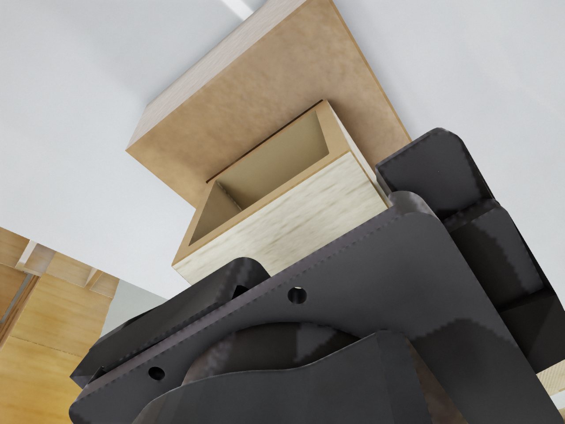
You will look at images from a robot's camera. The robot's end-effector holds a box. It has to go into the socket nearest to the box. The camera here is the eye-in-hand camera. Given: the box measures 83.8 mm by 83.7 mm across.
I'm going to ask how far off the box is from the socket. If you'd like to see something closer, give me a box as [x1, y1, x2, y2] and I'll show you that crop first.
[90, 0, 440, 350]
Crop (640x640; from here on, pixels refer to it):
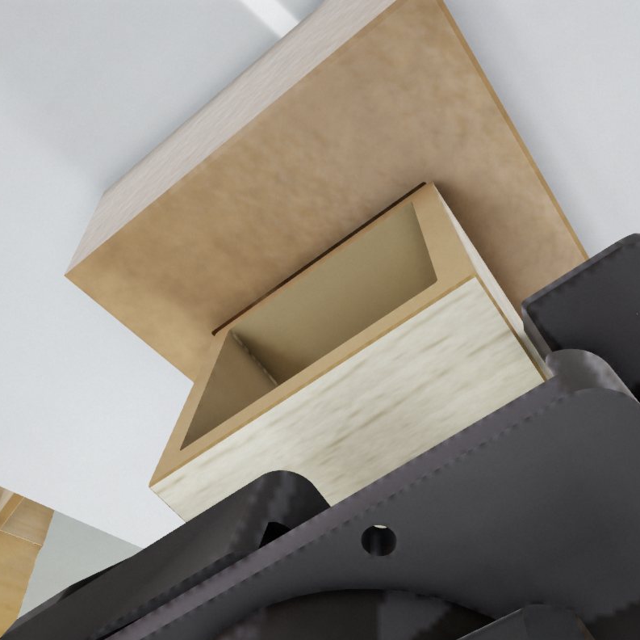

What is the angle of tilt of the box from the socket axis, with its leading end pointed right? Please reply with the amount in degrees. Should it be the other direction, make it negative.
2

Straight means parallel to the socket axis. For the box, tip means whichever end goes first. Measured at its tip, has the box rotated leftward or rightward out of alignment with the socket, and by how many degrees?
Rightward, 2°

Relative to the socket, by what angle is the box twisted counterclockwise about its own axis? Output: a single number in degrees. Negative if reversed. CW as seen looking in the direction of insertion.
-1

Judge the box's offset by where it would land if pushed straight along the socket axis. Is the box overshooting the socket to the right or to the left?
right

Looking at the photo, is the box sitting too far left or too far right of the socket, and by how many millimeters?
Too far right, 1.2 mm

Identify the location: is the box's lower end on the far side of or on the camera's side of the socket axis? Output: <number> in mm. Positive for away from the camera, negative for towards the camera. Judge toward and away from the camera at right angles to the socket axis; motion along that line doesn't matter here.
-3.9

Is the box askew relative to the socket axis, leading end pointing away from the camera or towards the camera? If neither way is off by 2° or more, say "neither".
away

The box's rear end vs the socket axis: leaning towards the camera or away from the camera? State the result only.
towards

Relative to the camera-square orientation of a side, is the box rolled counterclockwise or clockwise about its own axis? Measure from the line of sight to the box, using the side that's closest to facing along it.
counterclockwise

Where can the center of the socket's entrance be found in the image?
[386, 346]

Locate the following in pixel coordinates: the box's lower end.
[392, 359]

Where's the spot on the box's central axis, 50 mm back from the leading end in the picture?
[402, 440]

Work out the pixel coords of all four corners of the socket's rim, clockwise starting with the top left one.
[210, 332], [424, 180], [549, 358], [359, 466]

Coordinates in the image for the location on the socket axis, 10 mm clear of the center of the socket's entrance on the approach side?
[390, 363]

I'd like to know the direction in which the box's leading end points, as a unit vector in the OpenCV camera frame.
[0.00, -0.47, 0.88]

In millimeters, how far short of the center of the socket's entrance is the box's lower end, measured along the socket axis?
13.0 mm

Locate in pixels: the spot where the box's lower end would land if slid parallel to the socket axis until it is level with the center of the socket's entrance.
[388, 336]

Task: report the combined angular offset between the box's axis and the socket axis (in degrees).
13°
